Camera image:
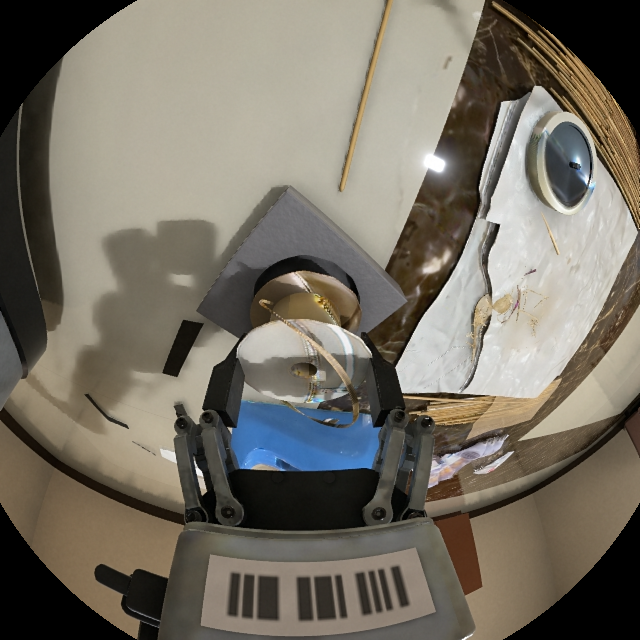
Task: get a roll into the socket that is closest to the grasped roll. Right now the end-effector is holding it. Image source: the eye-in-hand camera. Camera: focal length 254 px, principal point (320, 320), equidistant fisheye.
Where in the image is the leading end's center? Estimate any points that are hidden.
(305, 319)
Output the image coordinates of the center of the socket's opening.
(305, 306)
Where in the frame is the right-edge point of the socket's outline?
(359, 308)
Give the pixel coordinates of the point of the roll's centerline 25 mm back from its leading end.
(305, 346)
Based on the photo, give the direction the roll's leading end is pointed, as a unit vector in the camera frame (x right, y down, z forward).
[-0.02, -0.68, 0.74]
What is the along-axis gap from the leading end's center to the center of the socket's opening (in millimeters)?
14.7
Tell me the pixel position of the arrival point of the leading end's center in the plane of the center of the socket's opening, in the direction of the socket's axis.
(306, 306)
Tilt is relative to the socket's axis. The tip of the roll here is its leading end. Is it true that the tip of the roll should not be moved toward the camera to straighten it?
Yes
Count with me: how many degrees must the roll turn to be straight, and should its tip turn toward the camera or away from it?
5 degrees, away from the camera.
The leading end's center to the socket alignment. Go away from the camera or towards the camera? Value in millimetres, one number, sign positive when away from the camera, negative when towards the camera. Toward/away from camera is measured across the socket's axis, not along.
-0.4
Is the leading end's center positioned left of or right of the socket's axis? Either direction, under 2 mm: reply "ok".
ok
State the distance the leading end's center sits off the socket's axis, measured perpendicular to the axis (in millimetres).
0.9
